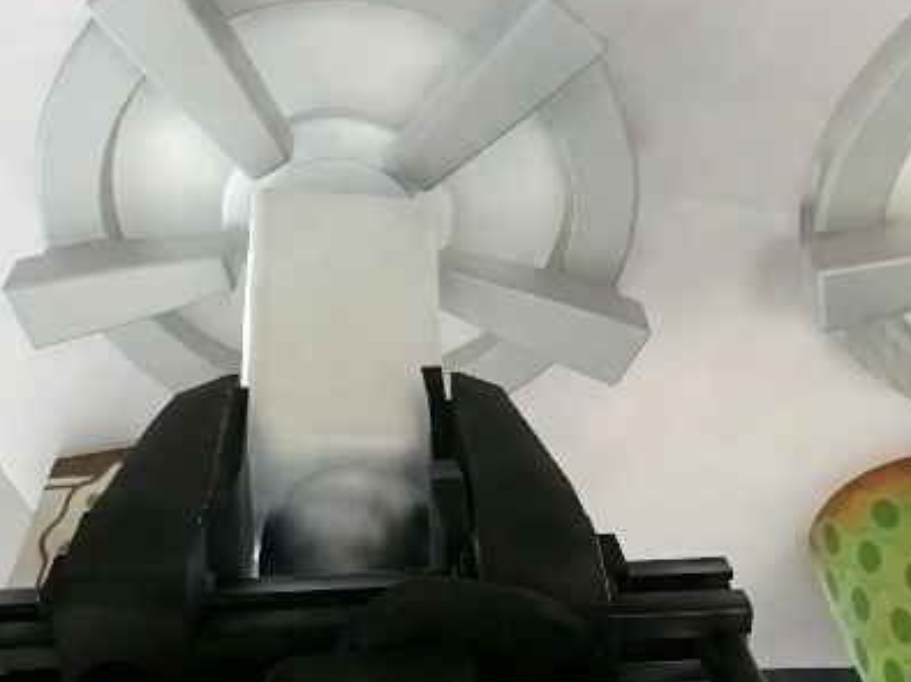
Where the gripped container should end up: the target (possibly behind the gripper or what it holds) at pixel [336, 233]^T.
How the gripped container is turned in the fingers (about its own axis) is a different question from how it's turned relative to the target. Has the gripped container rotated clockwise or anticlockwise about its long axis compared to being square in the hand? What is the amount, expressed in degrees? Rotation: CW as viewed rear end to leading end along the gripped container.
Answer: 7° clockwise
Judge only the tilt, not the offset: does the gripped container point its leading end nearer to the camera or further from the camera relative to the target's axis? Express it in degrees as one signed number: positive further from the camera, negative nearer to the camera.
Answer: -4
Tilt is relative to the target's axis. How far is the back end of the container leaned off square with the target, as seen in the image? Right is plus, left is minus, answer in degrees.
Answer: 4°
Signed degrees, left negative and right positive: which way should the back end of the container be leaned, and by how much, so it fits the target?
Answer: -4°
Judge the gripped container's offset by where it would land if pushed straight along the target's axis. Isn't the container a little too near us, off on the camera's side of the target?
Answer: Yes
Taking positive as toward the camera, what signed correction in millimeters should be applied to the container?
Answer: -3 mm
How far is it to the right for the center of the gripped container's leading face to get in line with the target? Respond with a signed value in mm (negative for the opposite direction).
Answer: 0
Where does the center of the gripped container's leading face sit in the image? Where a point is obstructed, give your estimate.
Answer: (336,261)
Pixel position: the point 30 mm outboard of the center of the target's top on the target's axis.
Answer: (328,324)
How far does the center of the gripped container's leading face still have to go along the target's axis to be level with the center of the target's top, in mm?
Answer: 15 mm
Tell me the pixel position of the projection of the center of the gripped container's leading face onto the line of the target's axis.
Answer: (332,274)
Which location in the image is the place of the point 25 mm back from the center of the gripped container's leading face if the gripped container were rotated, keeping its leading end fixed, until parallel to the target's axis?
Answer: (328,345)
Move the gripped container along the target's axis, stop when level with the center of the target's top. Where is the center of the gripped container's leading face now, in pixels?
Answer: (340,220)
